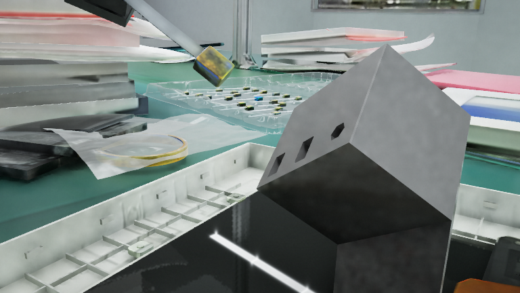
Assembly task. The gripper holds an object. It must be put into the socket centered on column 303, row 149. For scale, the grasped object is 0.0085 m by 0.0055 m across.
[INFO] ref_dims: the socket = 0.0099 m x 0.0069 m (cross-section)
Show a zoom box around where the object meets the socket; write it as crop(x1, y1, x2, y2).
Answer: crop(130, 10, 330, 210)
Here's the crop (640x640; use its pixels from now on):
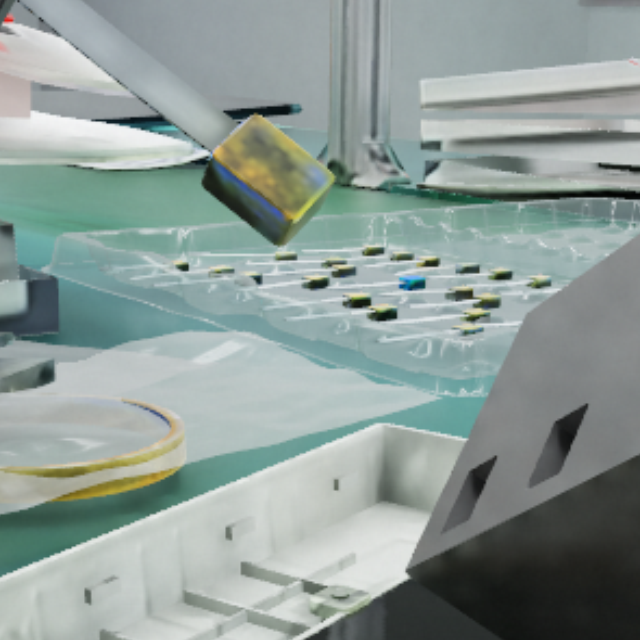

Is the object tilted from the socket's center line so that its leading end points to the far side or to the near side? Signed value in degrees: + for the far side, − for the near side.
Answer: -14

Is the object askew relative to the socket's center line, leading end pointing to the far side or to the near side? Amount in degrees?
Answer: Near side, 14°

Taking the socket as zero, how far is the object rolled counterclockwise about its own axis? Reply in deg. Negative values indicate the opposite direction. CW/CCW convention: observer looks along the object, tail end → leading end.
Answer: -1

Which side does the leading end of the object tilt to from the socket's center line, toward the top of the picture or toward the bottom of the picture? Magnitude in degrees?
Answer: Down, 3°

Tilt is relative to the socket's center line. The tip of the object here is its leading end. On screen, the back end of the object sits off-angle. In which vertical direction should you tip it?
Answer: Down

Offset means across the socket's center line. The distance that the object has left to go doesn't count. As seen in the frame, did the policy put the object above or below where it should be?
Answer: Above

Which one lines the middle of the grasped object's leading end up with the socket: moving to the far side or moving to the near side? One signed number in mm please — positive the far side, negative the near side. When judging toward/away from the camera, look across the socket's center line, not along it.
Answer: -8
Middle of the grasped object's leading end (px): [310, 213]
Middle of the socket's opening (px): [557, 446]
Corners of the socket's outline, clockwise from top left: [554, 421], [590, 401], [560, 472], [524, 491]
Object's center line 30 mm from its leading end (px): [92, 38]
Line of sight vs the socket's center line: 71°
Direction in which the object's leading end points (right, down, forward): [0.78, 0.63, 0.02]
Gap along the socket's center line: 36 mm
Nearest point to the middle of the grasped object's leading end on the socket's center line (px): [291, 252]
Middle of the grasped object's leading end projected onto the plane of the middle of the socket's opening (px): [561, 400]
